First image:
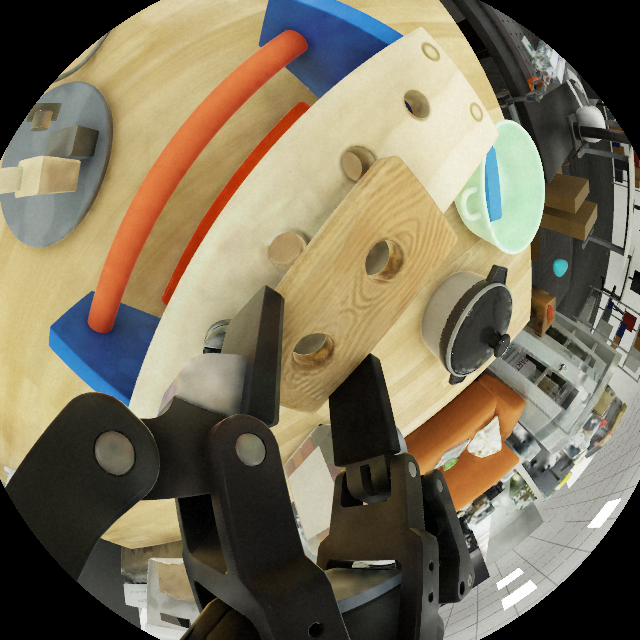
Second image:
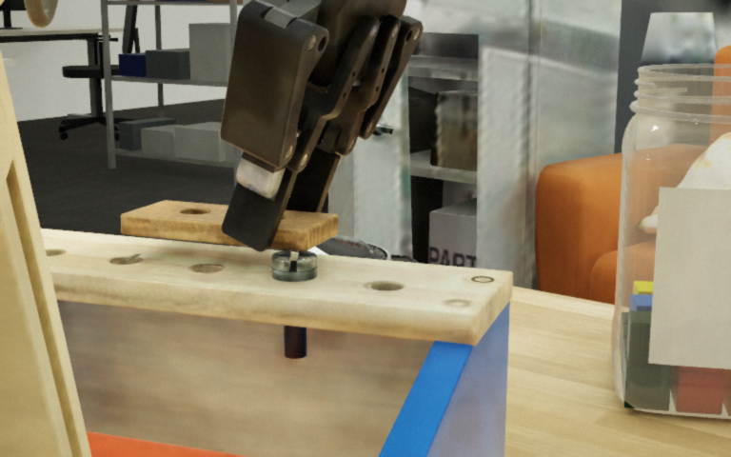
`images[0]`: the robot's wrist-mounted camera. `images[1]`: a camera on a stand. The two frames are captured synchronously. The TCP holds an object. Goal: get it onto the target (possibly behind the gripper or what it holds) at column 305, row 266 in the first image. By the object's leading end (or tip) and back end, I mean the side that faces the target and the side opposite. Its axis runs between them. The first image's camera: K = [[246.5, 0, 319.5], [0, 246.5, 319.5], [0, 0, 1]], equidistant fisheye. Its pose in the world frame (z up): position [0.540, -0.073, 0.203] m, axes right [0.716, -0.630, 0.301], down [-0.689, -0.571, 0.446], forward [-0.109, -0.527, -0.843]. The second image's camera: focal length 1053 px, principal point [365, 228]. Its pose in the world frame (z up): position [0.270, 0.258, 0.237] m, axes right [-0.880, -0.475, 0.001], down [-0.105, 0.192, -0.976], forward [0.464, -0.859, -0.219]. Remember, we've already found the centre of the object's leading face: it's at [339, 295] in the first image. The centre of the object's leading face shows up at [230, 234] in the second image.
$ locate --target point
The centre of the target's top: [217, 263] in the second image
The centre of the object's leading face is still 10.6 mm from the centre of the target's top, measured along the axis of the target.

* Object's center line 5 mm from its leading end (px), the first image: [345, 301]
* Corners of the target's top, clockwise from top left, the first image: [421, 25], [500, 135], [231, 469], [120, 434]
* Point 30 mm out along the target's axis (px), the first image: [336, 297]
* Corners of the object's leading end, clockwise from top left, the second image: [119, 234], [164, 218], [339, 234], [306, 252]
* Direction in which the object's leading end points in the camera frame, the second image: [-0.02, 0.98, 0.20]
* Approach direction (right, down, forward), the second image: [0.00, 0.98, 0.22]
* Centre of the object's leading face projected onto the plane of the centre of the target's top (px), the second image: [231, 257]
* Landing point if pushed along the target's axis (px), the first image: [329, 285]
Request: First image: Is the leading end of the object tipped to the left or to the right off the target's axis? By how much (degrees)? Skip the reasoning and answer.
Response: 1° left
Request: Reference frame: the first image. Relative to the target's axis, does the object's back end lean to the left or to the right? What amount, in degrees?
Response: 1° right
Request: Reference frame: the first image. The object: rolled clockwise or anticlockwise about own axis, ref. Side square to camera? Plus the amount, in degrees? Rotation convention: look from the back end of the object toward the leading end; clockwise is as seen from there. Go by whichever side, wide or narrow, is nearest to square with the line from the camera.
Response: 8° anticlockwise
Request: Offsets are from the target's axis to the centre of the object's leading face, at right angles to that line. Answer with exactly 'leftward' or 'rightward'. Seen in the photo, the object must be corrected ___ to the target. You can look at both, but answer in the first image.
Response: leftward
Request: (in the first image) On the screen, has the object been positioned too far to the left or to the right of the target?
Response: It has been positioned too far to the right.
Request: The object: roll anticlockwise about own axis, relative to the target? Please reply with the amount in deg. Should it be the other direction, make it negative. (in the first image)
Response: +1
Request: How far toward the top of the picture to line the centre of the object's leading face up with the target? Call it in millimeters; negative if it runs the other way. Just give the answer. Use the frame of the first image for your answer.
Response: +8.1
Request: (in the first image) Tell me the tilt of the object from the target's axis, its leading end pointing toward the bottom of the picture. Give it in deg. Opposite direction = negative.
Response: -1
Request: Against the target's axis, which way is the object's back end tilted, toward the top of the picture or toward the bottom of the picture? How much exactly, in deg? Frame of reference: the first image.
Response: 1° down
